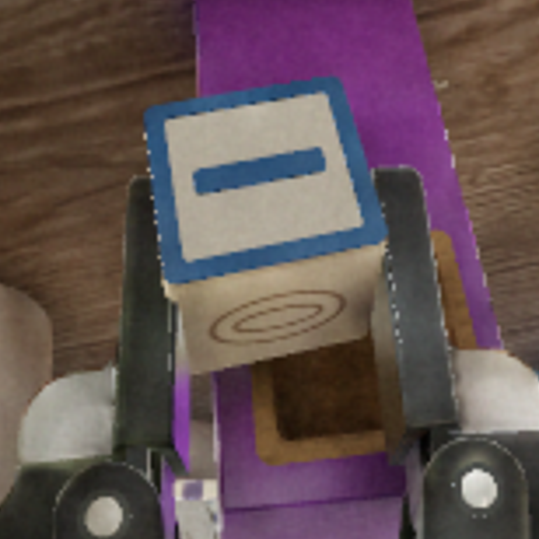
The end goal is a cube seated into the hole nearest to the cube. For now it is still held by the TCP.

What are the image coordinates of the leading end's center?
[261, 277]
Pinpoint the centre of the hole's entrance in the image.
[362, 336]
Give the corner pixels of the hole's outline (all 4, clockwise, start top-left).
[260, 256], [434, 246], [476, 424], [277, 441]
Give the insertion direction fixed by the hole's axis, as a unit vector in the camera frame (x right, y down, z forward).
[-0.09, 0.63, 0.77]
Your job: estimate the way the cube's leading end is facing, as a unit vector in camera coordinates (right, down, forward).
[-0.02, 0.63, 0.77]
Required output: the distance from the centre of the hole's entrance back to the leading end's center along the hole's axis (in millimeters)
3.5
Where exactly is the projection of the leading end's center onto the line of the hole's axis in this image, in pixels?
[365, 325]
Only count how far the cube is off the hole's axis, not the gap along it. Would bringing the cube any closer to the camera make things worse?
No
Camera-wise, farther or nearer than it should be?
Farther
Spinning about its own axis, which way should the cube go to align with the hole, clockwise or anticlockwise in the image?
It should go clockwise.
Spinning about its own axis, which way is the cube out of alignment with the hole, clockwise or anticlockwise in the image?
It's out anticlockwise.
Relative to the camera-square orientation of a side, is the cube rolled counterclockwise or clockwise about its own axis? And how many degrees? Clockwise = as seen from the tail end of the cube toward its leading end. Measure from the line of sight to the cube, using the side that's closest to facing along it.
7° counterclockwise
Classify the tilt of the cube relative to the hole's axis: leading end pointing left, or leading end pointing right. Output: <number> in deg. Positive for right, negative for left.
+4
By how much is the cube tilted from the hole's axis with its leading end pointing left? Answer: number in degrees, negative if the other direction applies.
-4
